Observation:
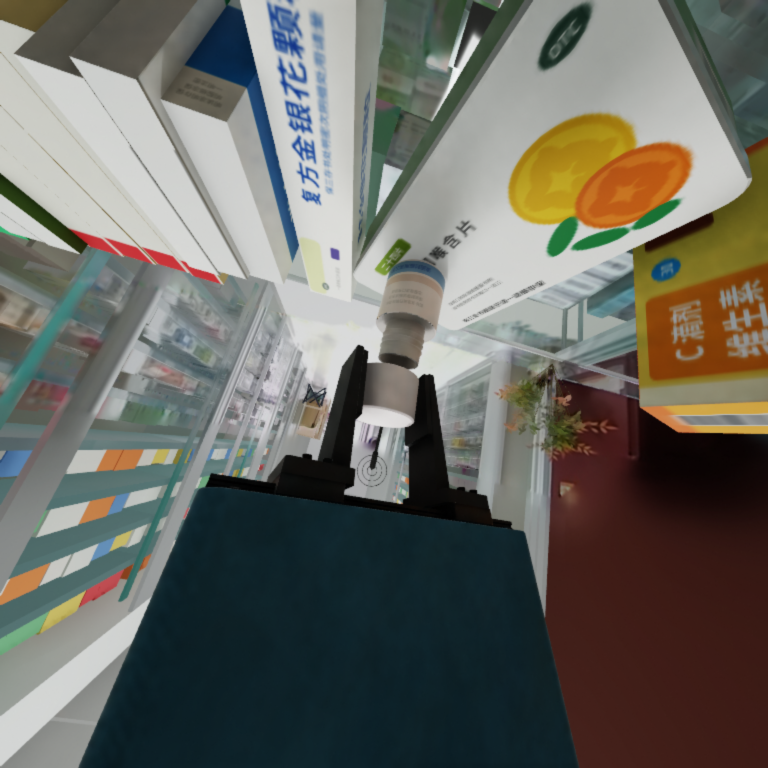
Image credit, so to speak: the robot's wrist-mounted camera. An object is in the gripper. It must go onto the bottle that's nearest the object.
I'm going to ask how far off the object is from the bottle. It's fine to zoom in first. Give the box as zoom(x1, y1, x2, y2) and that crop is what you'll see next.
zoom(330, 290, 450, 410)
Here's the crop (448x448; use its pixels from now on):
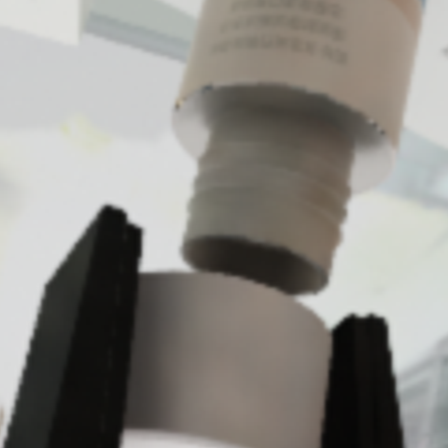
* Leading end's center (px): [211, 327]
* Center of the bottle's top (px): [253, 268]
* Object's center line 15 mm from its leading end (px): [197, 410]
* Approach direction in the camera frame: [0.22, -0.94, 0.27]
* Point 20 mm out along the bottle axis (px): [228, 378]
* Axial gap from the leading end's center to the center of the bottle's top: 12 mm
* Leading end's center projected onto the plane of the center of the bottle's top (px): [227, 261]
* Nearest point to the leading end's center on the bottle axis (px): [238, 333]
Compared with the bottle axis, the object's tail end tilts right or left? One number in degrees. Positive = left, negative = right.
-3
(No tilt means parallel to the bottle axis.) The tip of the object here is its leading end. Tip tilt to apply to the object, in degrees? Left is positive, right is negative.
-3°
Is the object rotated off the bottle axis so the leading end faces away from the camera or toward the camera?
Away
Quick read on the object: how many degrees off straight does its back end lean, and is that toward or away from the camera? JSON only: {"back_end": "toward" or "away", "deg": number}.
{"back_end": "toward", "deg": 7}
